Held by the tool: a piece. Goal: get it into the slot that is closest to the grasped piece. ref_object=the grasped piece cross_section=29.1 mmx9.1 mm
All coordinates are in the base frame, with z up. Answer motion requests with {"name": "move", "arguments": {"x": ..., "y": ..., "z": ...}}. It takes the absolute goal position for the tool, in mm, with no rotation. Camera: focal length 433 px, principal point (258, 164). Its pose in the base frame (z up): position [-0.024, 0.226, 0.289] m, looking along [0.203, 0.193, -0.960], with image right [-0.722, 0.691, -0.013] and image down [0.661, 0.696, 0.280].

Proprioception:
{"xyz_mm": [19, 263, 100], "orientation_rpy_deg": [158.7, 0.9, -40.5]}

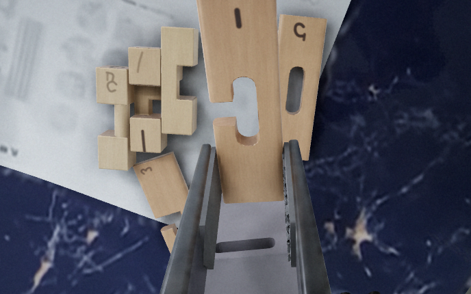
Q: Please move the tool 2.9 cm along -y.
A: {"name": "move", "arguments": {"x": 19, "y": 234, "z": 100}}
